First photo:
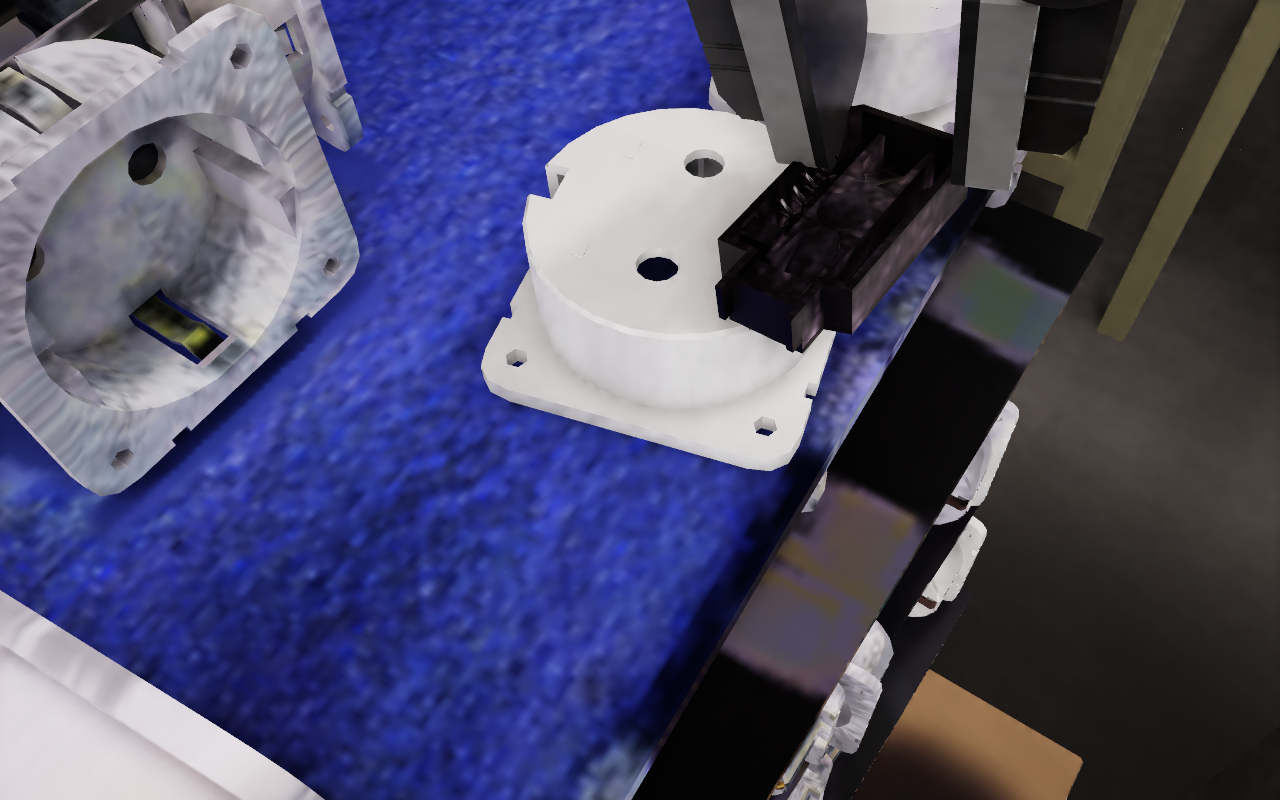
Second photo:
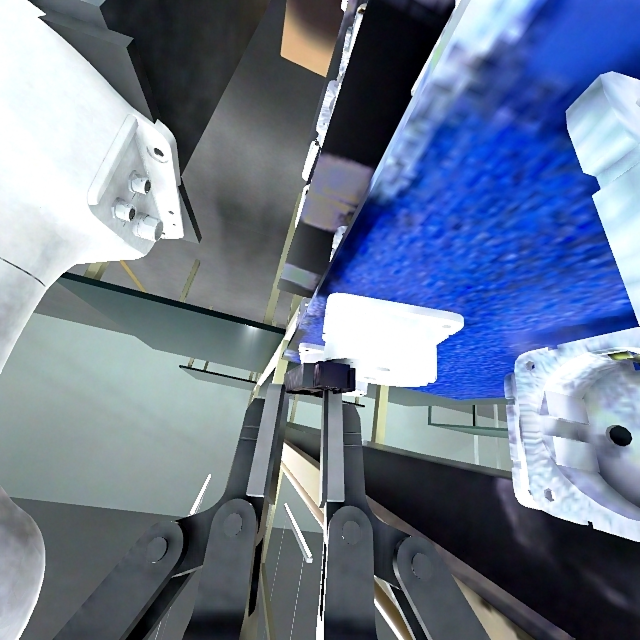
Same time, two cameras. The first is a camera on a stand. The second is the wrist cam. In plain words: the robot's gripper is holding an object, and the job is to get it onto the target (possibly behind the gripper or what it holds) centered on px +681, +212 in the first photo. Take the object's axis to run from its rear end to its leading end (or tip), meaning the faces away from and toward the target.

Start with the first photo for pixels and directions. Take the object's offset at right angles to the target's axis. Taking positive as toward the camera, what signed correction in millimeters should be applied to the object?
-7.1 mm
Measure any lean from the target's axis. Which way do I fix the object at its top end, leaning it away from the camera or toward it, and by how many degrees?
Toward the camera, 2°
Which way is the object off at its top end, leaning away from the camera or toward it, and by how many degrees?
Away from the camera, 2°
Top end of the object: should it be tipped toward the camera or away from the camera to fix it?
toward
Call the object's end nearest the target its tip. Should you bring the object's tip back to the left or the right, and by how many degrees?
The left, 7°
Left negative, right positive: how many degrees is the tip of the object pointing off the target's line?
7°
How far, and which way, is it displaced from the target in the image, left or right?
20.2 mm right
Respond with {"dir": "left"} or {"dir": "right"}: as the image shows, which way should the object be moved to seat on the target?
{"dir": "left"}
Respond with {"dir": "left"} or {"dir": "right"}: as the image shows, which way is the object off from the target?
{"dir": "right"}
